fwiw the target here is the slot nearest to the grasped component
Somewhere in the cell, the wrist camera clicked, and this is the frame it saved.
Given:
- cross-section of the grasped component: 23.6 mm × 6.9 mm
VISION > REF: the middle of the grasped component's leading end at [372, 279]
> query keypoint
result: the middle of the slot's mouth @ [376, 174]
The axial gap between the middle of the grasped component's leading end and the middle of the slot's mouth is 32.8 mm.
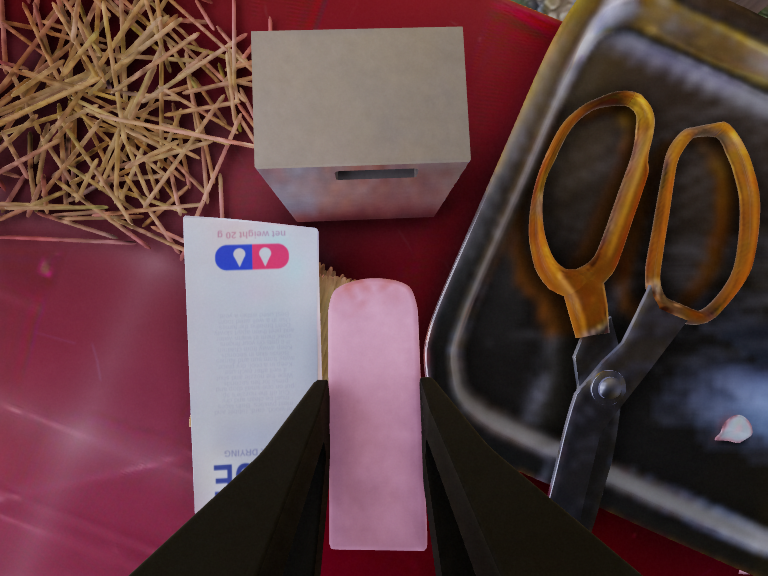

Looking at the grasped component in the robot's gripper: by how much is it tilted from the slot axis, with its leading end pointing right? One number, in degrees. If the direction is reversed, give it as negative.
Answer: 1

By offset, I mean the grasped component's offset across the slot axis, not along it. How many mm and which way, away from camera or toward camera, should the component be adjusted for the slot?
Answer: 11.4 mm away from the camera.

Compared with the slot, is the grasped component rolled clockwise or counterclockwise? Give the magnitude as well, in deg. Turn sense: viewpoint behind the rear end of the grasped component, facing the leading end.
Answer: Counterclockwise, 8°

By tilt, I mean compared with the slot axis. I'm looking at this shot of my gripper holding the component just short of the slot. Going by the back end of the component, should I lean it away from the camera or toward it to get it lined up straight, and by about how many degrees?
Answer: Away from the camera, 6°

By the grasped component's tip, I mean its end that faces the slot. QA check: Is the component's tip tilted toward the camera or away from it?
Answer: The tip is tilted 6° away from the camera.

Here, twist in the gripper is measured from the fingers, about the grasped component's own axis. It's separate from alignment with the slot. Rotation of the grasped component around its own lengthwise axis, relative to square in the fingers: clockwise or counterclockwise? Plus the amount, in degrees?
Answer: Counterclockwise, 8°

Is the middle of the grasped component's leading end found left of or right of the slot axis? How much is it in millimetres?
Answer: Left, 2.5 mm

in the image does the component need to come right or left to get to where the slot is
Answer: right
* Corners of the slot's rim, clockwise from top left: [334, 171], [419, 168], [416, 177], [336, 180]
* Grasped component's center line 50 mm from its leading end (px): [377, 475]
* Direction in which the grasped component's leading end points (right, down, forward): [-0.03, -0.98, 0.18]
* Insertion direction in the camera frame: [-0.05, -1.00, 0.06]
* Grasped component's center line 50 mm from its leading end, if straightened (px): [380, 468]
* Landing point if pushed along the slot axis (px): [367, 161]
